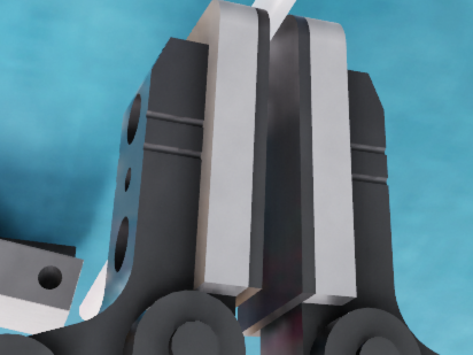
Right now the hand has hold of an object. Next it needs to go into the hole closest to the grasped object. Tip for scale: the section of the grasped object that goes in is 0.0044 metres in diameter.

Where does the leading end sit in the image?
[89, 312]
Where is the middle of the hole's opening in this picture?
[50, 277]
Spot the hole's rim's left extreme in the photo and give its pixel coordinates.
[37, 276]
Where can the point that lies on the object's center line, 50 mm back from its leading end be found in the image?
[158, 195]
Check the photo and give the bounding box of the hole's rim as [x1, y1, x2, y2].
[37, 265, 62, 289]
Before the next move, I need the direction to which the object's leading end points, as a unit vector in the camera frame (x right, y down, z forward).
[-0.39, 0.59, 0.71]
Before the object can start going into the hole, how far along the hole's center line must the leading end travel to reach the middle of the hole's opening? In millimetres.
Hard to tell from nearly end-on: about 4 to 30 mm. A look from the side would help.
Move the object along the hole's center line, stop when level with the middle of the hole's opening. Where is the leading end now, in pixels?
[79, 332]
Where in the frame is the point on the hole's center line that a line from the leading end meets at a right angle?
[56, 253]
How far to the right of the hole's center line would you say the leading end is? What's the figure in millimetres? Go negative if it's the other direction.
8
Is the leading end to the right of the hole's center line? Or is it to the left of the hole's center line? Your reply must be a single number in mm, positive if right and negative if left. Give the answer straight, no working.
8
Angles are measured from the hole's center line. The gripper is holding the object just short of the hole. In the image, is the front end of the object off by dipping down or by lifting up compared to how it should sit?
down
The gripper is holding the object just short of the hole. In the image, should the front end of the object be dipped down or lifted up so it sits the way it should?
up
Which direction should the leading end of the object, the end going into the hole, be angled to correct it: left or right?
right
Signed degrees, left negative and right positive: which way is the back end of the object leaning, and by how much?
+7°
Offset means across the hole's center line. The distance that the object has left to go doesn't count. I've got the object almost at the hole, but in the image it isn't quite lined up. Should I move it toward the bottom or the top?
top
